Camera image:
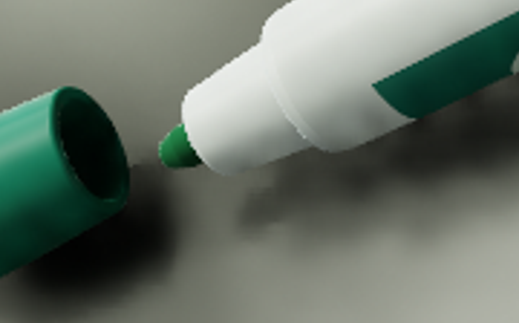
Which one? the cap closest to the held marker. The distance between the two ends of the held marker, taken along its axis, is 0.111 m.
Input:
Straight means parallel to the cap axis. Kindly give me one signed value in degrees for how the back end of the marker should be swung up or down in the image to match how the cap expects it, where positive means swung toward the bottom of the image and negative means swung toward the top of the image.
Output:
+3°
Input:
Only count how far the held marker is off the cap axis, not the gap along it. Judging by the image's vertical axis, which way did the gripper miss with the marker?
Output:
Down
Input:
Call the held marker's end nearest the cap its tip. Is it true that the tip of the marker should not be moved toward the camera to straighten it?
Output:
No
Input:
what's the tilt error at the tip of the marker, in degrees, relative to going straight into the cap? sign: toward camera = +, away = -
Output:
-5°
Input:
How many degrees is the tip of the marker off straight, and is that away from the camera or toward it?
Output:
5°, away from the camera
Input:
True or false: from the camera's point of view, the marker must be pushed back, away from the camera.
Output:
True
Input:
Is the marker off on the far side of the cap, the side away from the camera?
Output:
No
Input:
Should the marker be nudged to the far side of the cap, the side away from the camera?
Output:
Yes
